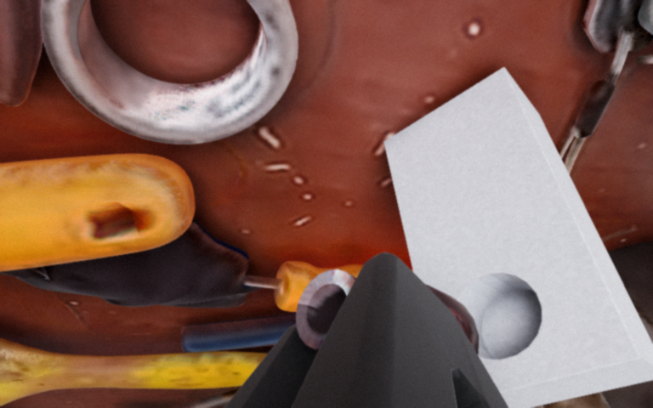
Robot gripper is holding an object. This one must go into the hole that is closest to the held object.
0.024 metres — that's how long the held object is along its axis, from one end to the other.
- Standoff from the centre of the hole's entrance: 31 mm
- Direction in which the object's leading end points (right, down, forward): [0.64, 0.38, 0.66]
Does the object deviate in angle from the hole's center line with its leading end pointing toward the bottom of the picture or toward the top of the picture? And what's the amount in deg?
Down, 1°
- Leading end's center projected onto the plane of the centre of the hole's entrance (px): [512, 372]
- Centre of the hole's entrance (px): [494, 315]
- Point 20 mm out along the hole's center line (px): [447, 291]
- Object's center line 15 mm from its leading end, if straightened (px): [373, 326]
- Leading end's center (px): [431, 345]
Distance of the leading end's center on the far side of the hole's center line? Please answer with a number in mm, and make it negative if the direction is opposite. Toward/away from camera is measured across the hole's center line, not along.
-7
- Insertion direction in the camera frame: [0.66, 0.37, 0.66]
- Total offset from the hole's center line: 12 mm
